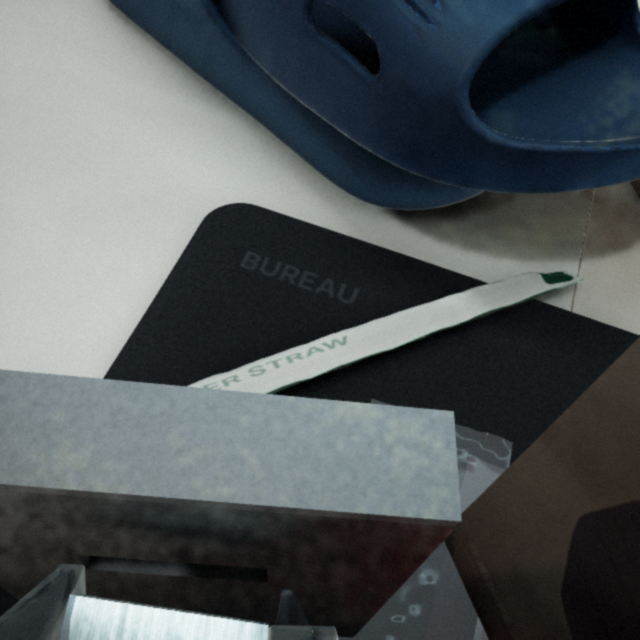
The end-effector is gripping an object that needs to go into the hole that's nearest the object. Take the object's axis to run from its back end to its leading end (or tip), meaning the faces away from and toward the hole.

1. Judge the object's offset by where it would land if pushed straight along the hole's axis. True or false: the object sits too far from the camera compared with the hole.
False
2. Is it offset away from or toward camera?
Toward
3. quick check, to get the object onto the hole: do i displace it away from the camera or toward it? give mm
away from the camera, 20.4 mm
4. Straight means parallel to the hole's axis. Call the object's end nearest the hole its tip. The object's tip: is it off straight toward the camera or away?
Away, by 2°.
